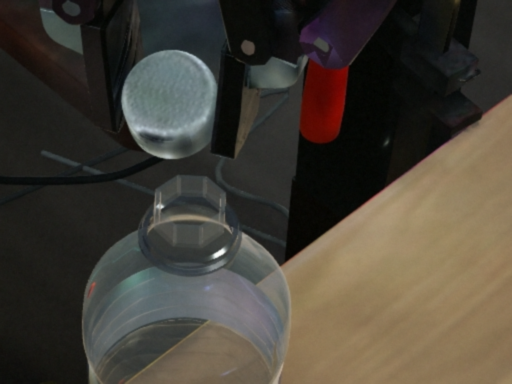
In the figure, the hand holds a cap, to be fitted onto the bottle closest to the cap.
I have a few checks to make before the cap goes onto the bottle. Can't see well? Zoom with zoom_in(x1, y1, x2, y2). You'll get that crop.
zoom_in(40, 10, 320, 290)
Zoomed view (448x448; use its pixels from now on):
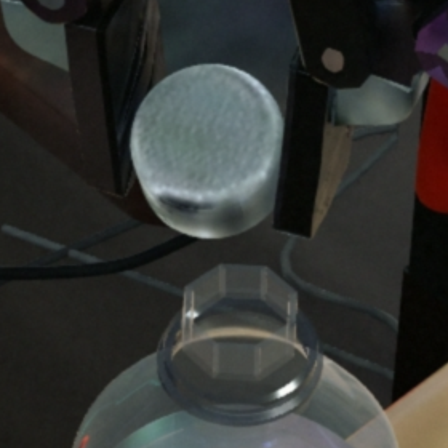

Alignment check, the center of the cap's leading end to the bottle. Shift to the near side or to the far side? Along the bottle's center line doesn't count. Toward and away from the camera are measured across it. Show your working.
Leading end at [214, 164], bottle at [240, 306]
Gap along the axis ≈ 31.5 mm
Pushed straight on, it lands at [215, 289]
Its miss has a component of 16.9 px to the far side
Scale that way ≈ 4.23 px/mm
Offset = 16.9 / 4.23 = 4.0 mm
Final answer: Near side

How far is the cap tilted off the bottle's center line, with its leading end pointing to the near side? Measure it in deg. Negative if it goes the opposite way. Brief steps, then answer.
If it were straight, the cap would be seen about 45° from end-on
It's seen about 24° from end-on
Its top leans 45 - 24 = 21° to the near side, so its leading end points to the far side
Final answer: -21

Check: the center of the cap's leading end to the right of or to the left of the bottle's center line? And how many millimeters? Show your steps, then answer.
Leading end at [214, 164], bottle at [240, 306]
Gap along the axis ≈ 31.5 mm
Pushed straight on, it lands at [215, 289]
Its miss has a component of 24.9 px left
Scale that way ≈ 5.66 px/mm
Offset = 24.9 / 5.66 = 4.4 mm
Final answer: Left, 4.4 mm

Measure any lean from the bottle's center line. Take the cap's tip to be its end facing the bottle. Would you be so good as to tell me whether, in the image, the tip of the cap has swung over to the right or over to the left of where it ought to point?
It has swung 8° over to the right.

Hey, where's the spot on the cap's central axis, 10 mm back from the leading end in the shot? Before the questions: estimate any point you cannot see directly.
[206, 140]

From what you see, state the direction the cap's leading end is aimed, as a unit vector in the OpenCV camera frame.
[0.08, 0.34, 0.94]

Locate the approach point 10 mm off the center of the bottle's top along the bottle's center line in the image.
[240, 268]

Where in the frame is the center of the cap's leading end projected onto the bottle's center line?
[241, 181]
